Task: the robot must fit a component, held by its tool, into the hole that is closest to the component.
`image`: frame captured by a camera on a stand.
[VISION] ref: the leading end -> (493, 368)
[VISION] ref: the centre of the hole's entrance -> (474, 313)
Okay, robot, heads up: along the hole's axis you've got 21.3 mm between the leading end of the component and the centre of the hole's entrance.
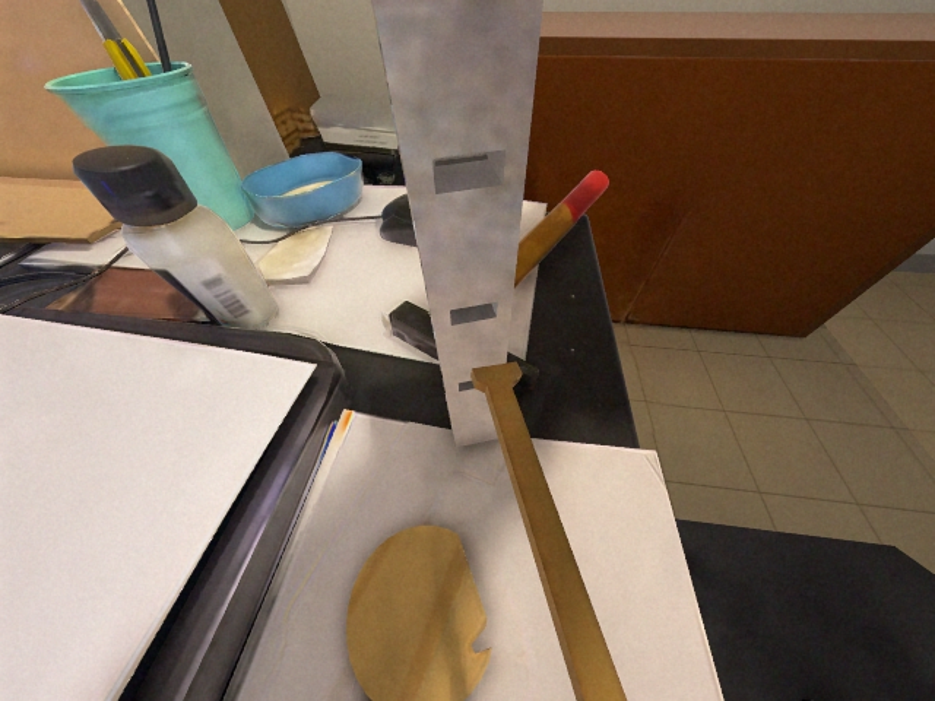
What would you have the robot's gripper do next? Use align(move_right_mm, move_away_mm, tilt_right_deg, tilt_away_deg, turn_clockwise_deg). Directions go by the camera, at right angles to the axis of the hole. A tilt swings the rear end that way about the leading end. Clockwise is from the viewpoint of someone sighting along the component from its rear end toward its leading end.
align(-0.5, 4.4, -1, 0, -6)
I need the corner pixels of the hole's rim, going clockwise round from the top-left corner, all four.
(449, 310), (498, 301), (497, 317), (451, 325)
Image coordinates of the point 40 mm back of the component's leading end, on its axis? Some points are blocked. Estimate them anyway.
(573, 604)
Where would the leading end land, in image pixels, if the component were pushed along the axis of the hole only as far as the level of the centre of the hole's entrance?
(472, 302)
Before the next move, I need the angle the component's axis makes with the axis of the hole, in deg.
1°
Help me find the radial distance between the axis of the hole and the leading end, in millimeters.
4.4 mm
